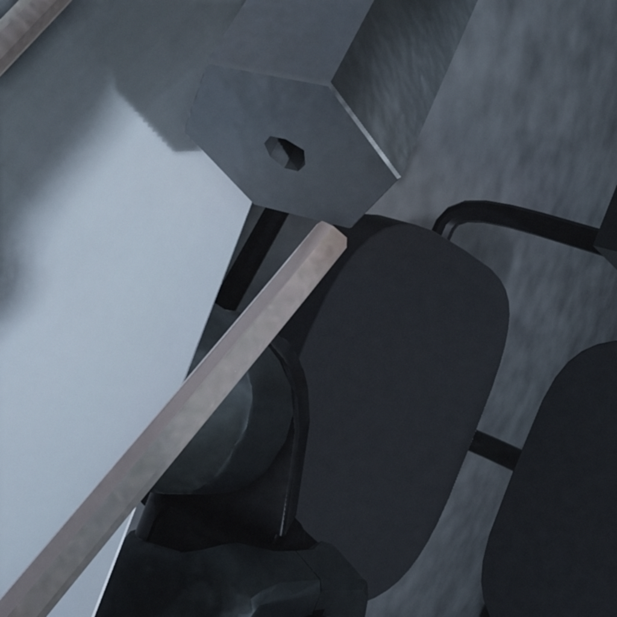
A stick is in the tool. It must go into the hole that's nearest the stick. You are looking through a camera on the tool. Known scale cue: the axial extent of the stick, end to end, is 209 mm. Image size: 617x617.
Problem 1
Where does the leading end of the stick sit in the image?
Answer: (332, 235)
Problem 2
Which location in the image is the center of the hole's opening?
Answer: (285, 154)
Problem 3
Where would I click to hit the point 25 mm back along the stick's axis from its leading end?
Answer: (244, 340)
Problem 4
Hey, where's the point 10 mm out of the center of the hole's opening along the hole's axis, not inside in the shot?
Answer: (263, 195)
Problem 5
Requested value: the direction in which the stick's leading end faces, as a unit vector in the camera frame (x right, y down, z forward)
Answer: [0.58, -0.73, 0.36]
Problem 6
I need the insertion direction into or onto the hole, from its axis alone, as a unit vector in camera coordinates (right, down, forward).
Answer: [0.38, -0.83, 0.42]
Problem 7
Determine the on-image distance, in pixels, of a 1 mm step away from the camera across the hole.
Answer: 3.2
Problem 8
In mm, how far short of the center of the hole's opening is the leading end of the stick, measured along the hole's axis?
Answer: 11.7 mm
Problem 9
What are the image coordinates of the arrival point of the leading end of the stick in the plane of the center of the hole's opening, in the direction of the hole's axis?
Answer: (355, 185)
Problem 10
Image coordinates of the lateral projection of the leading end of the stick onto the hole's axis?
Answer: (259, 202)
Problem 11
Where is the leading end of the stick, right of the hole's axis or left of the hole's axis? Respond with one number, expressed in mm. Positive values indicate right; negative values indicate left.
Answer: +14.0
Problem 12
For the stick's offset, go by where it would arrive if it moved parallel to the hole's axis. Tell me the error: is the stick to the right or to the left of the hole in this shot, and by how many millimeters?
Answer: To the right, 14.0 millimeters
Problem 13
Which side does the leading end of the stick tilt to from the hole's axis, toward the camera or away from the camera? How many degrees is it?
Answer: 4 deg toward
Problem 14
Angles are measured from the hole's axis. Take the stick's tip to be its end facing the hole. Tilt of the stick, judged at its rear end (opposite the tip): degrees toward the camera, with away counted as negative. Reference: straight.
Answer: -4°
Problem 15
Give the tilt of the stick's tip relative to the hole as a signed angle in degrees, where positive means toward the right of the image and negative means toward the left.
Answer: +13°
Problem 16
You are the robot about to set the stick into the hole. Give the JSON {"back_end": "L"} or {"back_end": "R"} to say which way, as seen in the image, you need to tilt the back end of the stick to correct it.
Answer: {"back_end": "R"}
